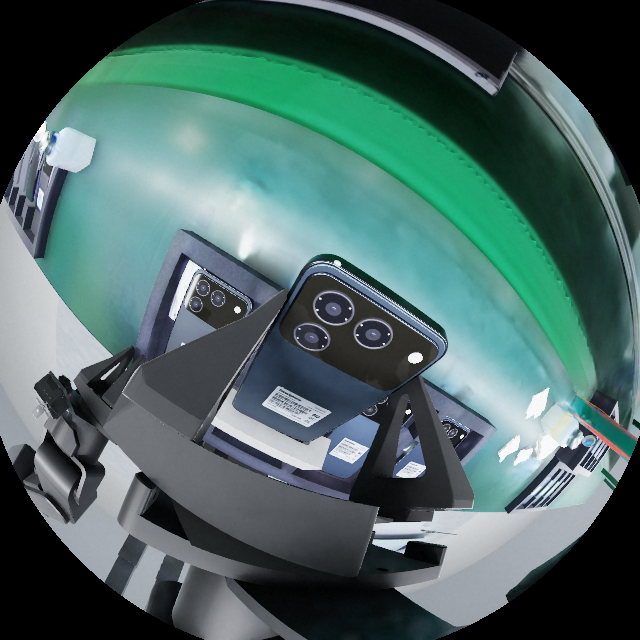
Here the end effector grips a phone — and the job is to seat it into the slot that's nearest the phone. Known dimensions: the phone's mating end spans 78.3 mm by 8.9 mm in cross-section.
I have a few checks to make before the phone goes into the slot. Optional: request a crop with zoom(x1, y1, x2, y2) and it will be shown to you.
zoom(130, 240, 390, 500)
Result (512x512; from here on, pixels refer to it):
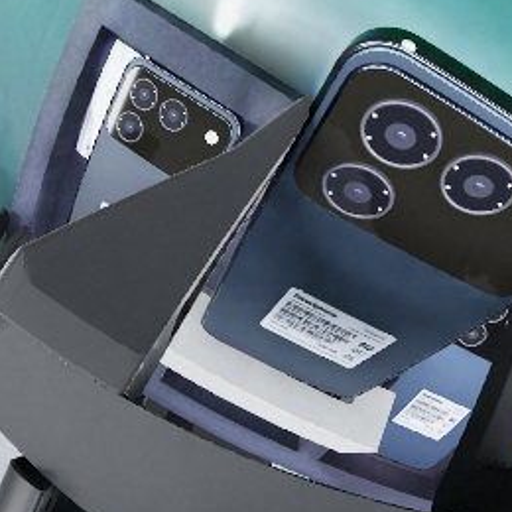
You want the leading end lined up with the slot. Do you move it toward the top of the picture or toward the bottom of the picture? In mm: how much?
2.3 mm up
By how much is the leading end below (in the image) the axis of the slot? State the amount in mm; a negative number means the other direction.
2.3
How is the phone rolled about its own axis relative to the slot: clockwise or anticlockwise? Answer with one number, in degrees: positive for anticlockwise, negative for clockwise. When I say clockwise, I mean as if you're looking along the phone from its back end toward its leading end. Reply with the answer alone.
2
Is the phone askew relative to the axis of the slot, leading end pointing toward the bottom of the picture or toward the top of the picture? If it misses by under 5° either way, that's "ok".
Down
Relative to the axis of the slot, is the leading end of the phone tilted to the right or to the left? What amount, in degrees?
1° left
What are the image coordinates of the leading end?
(277, 362)
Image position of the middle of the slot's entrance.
(281, 359)
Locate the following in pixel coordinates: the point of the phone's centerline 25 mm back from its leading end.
(295, 345)
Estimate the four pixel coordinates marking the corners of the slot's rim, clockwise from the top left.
(210, 305), (360, 385), (352, 406), (198, 326)
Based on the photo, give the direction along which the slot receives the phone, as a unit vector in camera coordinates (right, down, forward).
[-0.45, 0.55, 0.70]
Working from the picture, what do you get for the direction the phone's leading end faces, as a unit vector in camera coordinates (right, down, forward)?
[-0.46, 0.63, 0.62]
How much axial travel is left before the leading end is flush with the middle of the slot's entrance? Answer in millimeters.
Unclear from this far: probably 0 to 23 mm. A closer look would help.
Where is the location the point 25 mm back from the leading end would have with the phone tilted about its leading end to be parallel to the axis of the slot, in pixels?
(294, 351)
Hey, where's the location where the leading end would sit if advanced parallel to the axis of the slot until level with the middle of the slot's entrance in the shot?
(275, 363)
